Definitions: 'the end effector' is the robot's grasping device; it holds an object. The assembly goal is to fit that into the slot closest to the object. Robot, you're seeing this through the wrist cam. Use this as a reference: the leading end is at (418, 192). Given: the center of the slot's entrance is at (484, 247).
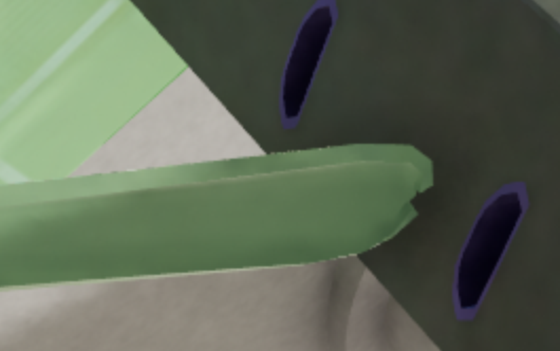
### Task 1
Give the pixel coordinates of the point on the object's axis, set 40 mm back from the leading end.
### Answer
(92, 226)
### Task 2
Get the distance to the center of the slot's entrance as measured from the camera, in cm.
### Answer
17.5 cm
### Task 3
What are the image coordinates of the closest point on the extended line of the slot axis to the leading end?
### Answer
(423, 262)
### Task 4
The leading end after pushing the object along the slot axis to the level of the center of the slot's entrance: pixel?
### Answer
(480, 180)
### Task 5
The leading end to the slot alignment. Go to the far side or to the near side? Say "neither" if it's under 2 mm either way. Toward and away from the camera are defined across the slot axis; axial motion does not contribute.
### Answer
neither
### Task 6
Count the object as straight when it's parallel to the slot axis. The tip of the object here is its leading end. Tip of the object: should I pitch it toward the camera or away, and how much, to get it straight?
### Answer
Toward, 3°
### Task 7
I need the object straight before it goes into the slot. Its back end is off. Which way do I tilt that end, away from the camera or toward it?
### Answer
Away from the camera.
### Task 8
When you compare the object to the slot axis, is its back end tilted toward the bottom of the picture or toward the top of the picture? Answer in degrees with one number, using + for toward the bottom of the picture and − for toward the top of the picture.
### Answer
-4
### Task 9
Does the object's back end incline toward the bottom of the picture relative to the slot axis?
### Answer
no
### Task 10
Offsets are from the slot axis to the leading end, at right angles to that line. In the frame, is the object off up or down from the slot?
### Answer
up
